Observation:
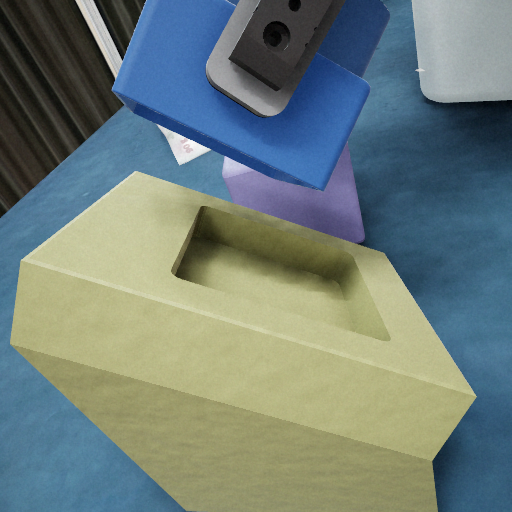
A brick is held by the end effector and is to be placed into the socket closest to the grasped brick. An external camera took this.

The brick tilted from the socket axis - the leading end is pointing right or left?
left
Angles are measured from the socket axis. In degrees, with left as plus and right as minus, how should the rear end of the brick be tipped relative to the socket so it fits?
+5°
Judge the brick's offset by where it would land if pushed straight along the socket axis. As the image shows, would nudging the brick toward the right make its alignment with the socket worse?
No
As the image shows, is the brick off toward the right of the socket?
No
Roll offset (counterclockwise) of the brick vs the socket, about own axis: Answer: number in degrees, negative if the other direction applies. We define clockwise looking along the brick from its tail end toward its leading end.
+8
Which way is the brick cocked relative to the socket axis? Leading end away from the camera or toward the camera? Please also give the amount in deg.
toward, 15°
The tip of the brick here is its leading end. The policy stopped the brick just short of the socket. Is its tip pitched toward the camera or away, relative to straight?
Its tip is pitched toward the camera.
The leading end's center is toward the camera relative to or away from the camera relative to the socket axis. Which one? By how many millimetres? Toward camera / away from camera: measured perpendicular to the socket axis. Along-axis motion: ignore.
away, 9.8 mm
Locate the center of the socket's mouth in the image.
(280, 261)
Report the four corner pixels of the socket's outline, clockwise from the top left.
(201, 204), (351, 253), (393, 344), (167, 275)
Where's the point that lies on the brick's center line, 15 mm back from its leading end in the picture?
(231, 104)
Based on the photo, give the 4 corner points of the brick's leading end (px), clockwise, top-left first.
(108, 89), (327, 193), (274, 179), (129, 111)
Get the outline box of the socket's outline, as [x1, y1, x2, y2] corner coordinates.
[167, 204, 393, 344]
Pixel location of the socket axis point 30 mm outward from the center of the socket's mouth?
(312, 180)
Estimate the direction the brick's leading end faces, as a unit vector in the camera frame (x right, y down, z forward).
[-0.41, 0.90, 0.13]
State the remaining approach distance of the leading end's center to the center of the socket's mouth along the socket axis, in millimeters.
27.7 mm
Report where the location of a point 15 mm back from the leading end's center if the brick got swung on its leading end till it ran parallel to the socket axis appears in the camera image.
(227, 101)
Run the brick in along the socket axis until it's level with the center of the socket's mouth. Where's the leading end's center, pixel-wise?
(192, 220)
